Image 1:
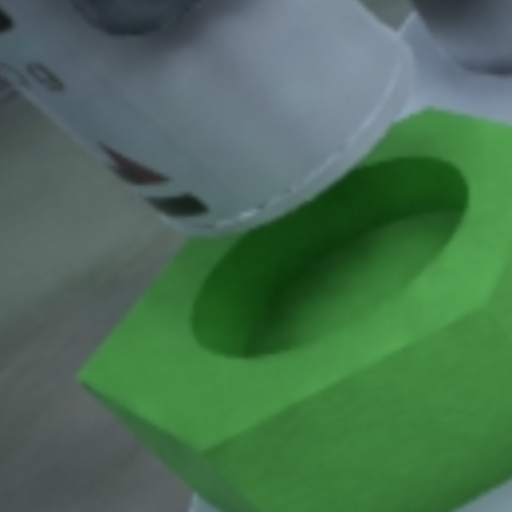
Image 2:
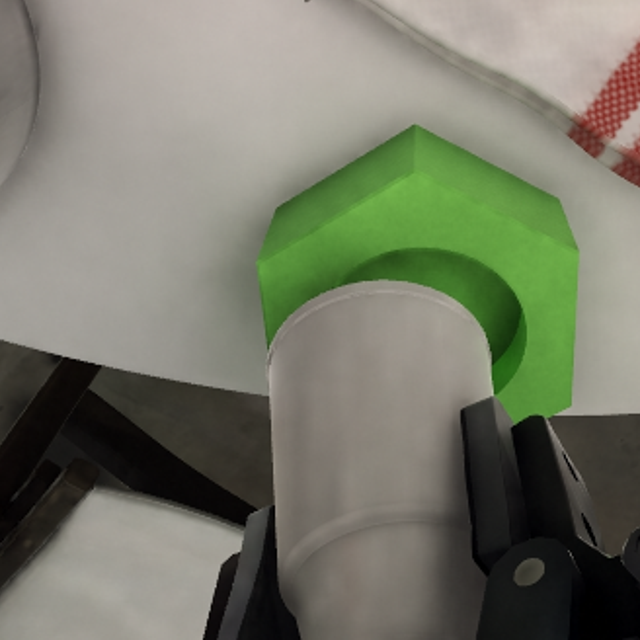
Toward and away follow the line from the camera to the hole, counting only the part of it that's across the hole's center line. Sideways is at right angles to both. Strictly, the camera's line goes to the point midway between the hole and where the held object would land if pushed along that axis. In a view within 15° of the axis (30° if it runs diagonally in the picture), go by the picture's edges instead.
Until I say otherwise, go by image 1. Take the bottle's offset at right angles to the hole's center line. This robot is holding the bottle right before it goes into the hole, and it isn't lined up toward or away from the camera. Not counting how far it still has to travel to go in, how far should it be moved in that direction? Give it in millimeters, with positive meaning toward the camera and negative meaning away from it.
+7.4 mm
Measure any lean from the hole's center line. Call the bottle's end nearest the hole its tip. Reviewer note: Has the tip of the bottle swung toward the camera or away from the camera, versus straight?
The tip has swung 3° away from the camera.
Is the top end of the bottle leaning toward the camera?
Yes
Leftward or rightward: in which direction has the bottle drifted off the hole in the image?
Rightward
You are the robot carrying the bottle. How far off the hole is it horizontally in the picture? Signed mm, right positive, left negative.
+5.7 mm
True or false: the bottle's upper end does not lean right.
true
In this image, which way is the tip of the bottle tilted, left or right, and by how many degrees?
Right, 8 degrees
